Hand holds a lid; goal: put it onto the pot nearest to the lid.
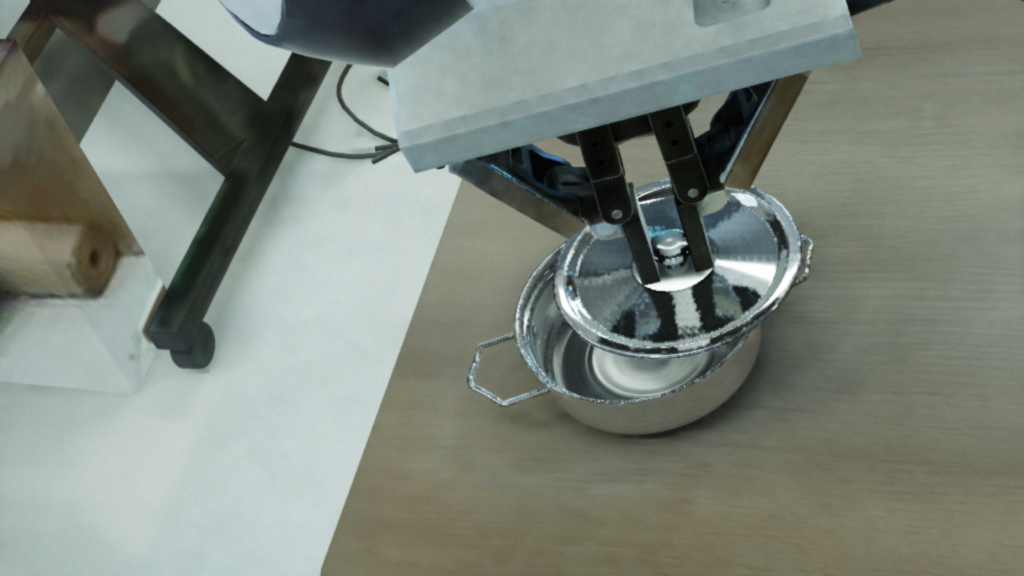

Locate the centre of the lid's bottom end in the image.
(676, 266)
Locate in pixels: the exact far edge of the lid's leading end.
(650, 187)
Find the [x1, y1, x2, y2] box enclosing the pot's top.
[513, 210, 763, 403]
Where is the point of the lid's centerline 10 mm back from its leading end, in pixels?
(671, 248)
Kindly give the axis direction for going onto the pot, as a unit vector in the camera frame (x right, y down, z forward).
[0.27, 0.66, 0.70]
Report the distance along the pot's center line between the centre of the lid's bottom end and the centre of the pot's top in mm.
1.8 mm
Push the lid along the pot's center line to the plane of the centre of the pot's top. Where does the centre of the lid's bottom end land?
(677, 269)
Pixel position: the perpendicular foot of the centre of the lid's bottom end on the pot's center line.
(635, 299)
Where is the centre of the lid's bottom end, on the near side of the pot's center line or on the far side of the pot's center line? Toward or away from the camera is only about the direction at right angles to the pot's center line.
far side
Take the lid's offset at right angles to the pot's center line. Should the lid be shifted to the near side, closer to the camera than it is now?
Yes
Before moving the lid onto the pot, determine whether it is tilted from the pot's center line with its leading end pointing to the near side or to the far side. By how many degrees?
near side, 1°
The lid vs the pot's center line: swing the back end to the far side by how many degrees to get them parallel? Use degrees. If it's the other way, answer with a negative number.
-1
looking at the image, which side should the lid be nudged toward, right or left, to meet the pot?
left
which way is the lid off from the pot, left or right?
right
